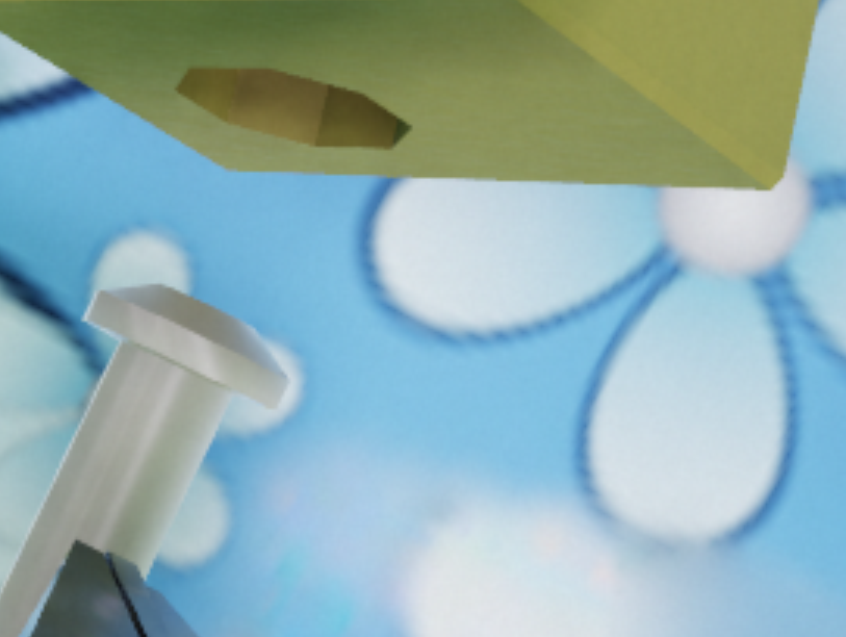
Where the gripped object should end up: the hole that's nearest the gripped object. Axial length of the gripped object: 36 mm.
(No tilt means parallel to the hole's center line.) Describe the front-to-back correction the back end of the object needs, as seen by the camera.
Leaning toward the camera

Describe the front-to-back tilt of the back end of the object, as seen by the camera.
Leaning away from the camera

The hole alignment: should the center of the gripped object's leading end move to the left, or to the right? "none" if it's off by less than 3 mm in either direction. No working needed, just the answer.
none

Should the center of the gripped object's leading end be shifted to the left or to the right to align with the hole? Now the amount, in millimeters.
Right, 1.4 mm

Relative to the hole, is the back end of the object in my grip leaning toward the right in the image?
No

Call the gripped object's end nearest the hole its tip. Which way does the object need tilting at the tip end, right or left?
Left

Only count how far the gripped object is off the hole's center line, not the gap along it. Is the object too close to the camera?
No.
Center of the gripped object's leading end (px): x=205, y=305
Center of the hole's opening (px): x=292, y=108
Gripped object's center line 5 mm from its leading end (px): x=148, y=425
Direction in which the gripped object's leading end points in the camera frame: [0.44, -0.90, 0.03]
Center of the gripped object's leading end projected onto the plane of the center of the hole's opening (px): x=249, y=124
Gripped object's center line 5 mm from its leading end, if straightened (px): x=175, y=433
